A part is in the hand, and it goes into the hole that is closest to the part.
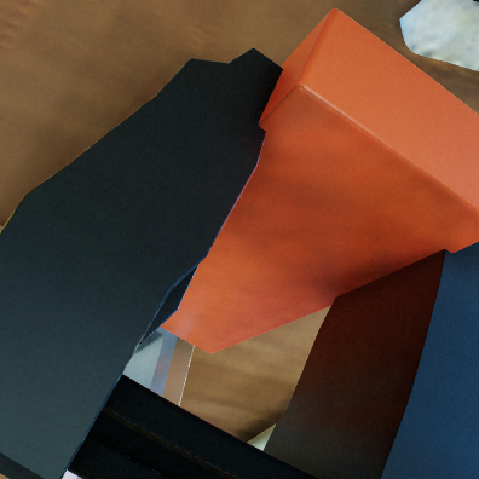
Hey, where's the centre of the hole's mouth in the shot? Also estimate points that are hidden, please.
[100, 338]
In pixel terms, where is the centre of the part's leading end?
[168, 300]
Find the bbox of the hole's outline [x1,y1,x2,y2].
[29, 283, 164, 391]
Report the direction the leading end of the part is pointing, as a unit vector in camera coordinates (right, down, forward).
[-0.44, 0.38, 0.81]
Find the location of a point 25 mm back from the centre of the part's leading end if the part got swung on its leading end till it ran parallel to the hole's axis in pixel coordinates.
[222, 258]
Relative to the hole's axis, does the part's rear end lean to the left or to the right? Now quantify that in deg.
Left, 6 deg
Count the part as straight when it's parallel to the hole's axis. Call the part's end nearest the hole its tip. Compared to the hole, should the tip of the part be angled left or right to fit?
Left.
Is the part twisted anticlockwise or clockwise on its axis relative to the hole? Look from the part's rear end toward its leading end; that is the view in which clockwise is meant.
Clockwise
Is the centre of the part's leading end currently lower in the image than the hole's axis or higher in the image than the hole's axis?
Higher
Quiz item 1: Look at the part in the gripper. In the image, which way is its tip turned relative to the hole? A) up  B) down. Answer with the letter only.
A
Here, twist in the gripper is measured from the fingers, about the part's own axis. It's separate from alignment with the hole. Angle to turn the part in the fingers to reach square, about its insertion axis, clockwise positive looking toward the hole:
+2°
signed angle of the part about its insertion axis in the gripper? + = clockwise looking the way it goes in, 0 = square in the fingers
-2°
